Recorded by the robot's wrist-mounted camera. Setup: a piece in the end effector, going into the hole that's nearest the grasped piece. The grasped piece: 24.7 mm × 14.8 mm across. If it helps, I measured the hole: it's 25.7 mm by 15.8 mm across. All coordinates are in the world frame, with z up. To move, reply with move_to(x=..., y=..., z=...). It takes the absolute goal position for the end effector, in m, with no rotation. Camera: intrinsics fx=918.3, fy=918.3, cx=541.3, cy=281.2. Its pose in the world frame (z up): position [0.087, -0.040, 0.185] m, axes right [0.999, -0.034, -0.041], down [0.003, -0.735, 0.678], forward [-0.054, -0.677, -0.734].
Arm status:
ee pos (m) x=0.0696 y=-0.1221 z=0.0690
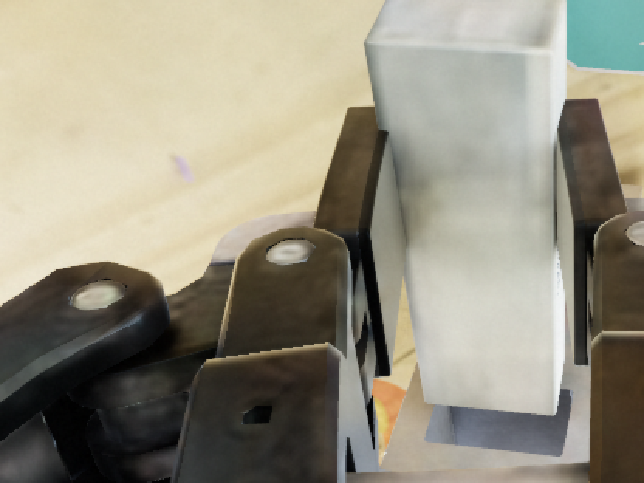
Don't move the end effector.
move_to(x=0.0696, y=-0.1221, z=0.0690)
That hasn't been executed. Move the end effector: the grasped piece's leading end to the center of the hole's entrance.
move_to(x=0.0707, y=-0.1252, z=0.0750)
